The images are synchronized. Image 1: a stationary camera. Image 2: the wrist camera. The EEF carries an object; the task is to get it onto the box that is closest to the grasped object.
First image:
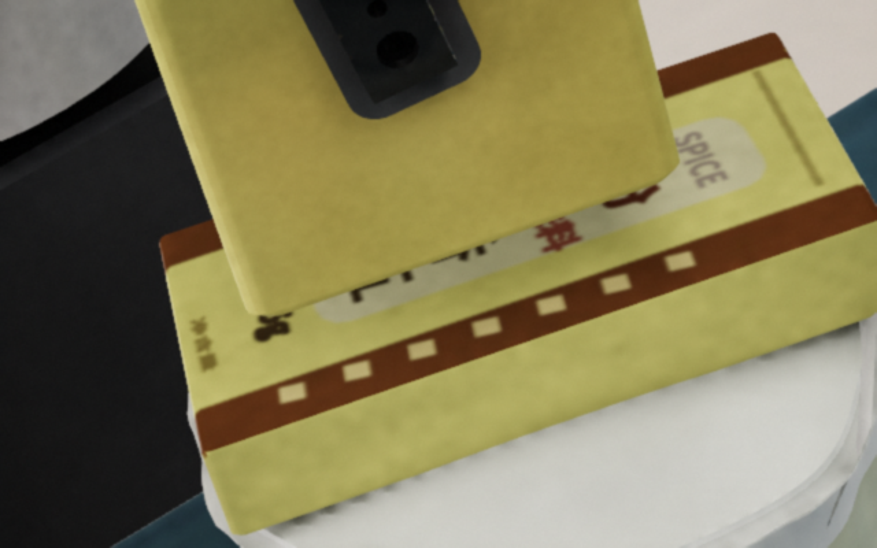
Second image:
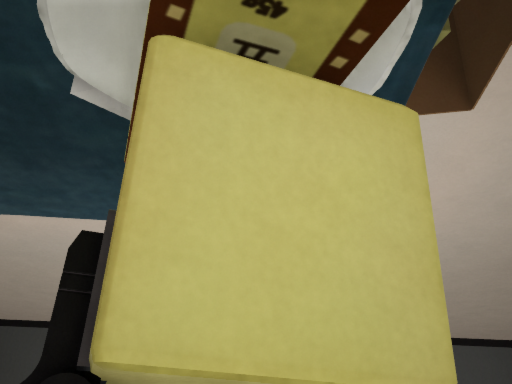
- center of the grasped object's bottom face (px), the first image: (424, 136)
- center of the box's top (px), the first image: (502, 229)
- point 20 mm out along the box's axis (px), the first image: (475, 141)
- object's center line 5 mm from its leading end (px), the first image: (417, 114)
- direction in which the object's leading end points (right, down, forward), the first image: [0.25, 0.74, 0.63]
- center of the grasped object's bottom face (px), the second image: (251, 143)
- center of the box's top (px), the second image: (227, 101)
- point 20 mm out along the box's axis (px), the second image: (222, 152)
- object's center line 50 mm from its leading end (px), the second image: (240, 304)
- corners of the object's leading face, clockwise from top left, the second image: (156, 27), (419, 103), (304, 207), (128, 172)
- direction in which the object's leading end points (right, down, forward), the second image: [0.05, -0.89, 0.45]
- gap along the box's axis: 19.3 mm
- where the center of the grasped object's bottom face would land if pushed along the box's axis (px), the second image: (254, 93)
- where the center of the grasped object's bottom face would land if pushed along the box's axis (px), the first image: (451, 220)
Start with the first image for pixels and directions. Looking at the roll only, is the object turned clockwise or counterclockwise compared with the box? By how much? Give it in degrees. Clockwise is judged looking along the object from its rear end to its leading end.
counterclockwise, 1°
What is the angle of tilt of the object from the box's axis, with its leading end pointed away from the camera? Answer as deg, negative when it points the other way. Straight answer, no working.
0
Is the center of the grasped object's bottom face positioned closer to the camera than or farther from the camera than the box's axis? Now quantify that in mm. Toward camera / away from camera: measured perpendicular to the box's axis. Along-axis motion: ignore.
farther, 6.8 mm
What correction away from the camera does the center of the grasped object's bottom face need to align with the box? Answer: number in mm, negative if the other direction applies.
-6.8
